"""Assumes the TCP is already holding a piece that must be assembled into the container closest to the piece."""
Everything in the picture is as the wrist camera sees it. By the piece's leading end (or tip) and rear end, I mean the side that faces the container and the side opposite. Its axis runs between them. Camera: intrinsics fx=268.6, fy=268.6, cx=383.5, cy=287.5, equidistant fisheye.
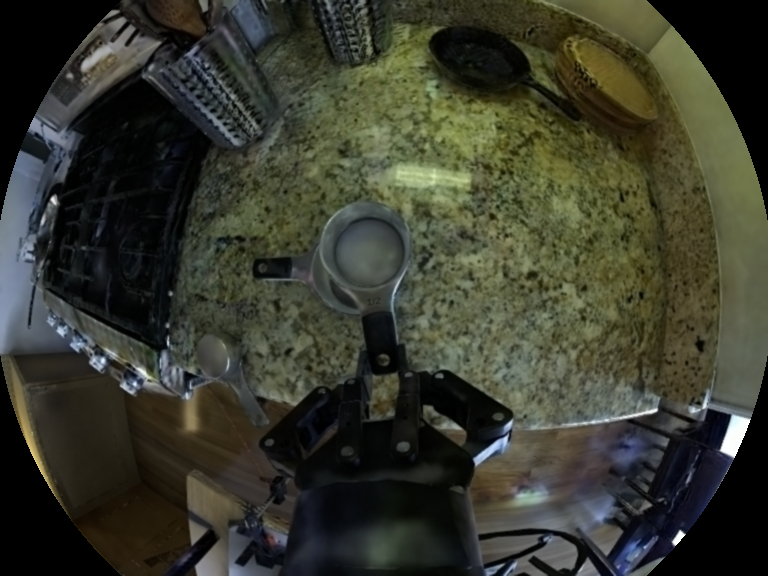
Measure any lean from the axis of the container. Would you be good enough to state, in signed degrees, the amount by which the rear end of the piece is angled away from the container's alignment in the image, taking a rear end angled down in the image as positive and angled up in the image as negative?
+3°
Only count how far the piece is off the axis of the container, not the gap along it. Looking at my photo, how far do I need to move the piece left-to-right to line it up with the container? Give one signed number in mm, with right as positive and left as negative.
-12 mm
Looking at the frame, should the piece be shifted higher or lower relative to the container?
Lower
